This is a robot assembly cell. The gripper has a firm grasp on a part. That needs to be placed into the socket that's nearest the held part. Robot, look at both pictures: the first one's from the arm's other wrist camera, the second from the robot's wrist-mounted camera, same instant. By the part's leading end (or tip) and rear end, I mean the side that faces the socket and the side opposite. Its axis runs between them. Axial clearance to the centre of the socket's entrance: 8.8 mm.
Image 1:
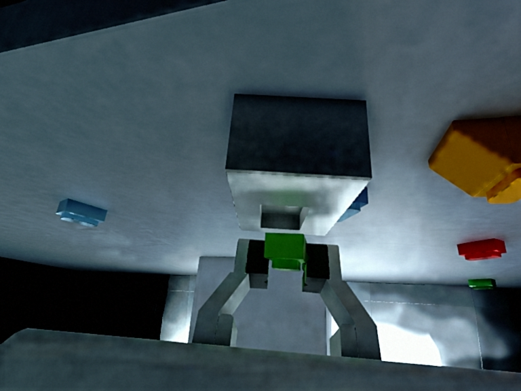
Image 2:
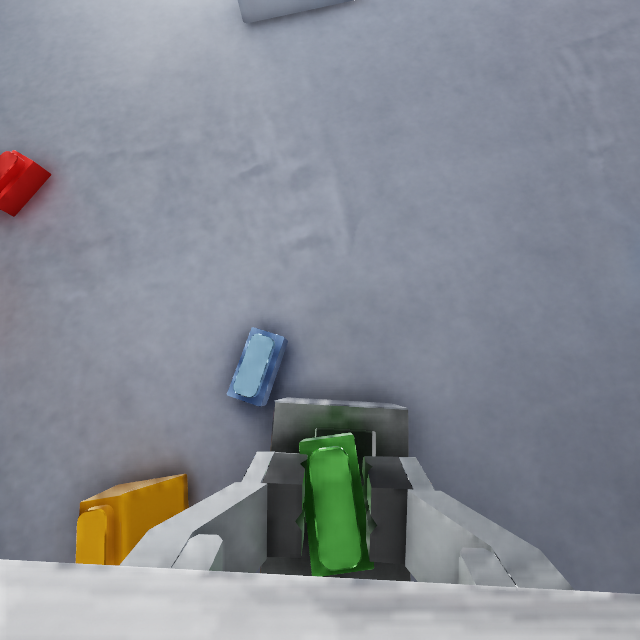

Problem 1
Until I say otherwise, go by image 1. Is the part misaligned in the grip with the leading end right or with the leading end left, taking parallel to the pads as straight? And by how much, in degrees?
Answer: 1° left

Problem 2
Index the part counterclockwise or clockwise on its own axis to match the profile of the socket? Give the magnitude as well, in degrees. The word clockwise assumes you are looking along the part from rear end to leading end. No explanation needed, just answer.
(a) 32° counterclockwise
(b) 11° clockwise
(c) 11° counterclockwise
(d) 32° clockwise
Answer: b

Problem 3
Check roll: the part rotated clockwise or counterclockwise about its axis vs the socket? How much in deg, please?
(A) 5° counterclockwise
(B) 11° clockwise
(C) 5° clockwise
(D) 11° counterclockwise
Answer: D

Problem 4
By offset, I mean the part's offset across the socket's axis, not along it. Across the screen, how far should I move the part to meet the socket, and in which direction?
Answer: 3.1 mm to the left

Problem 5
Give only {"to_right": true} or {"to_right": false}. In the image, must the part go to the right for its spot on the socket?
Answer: {"to_right": false}

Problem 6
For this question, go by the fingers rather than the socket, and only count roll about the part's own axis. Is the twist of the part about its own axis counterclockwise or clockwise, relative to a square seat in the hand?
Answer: counterclockwise

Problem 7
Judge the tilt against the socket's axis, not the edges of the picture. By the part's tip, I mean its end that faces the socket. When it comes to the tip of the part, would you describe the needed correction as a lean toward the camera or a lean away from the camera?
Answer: Away

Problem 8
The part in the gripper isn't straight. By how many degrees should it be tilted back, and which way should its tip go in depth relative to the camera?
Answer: 6°, tip away from the camera

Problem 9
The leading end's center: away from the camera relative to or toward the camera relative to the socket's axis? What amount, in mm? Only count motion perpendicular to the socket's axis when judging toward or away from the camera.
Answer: 1.5 mm away
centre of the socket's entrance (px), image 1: [282, 218]
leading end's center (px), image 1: [288, 238]
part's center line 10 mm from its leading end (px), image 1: [287, 260]
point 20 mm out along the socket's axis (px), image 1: [280, 262]
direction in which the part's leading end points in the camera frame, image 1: [0.06, -0.96, 0.27]
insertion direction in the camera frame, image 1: [0.07, -0.93, 0.37]
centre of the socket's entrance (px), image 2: [343, 487]
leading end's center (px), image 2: [334, 492]
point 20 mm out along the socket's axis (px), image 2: [346, 514]
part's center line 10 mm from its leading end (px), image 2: [334, 501]
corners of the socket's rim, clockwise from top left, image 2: [315, 427], [375, 431], [374, 554], [308, 548]
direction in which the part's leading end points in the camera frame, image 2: [0.04, 0.33, 0.94]
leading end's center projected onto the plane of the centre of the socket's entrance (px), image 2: [334, 482]
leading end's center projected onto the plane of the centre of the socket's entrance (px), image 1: [288, 220]

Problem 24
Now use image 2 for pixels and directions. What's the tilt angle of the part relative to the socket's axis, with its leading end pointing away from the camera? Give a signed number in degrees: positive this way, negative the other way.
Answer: 6
